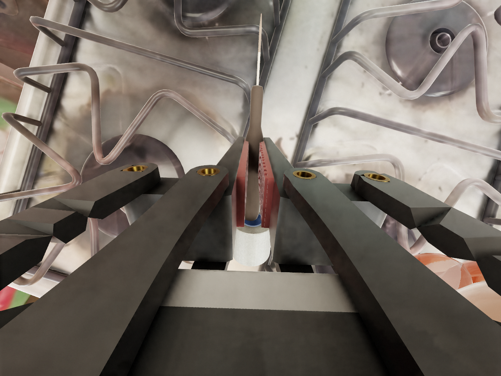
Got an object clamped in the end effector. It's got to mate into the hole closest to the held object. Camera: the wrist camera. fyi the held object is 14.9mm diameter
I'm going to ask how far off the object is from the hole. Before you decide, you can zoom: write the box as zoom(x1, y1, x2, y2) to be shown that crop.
zoom(210, 150, 310, 250)
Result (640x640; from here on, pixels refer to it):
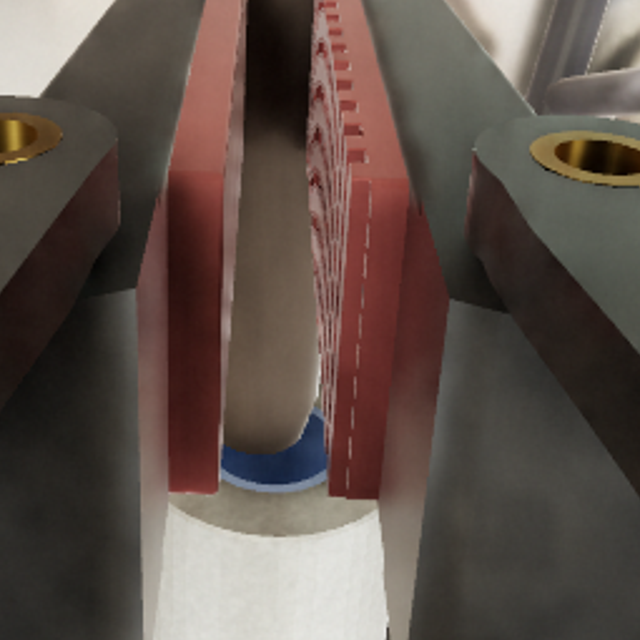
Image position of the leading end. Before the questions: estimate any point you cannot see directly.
(257, 430)
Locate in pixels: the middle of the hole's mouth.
(271, 441)
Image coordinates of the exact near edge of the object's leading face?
(255, 461)
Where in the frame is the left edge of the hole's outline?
(206, 437)
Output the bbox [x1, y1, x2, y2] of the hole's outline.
[206, 402, 336, 485]
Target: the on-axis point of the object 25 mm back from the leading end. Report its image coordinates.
(266, 265)
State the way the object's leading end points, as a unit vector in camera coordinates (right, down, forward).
[-0.04, 0.87, 0.49]
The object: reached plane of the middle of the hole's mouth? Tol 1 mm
Yes
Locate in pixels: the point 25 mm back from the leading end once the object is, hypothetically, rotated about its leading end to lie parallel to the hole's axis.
(265, 263)
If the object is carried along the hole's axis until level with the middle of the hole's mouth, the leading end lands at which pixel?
(257, 432)
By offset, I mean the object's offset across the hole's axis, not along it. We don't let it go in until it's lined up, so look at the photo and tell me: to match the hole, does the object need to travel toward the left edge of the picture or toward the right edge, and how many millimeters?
Toward the right edge, 2.0 mm
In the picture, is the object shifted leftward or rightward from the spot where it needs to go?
It's shifted leftward.
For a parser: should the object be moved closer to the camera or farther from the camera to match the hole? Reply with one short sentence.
It should be moved closer to the camera.
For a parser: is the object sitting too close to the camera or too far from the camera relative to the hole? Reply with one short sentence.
It is too far from the camera.
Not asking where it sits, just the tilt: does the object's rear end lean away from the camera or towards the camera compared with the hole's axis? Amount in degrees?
1 deg towards
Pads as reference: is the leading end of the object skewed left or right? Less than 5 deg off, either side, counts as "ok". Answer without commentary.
ok
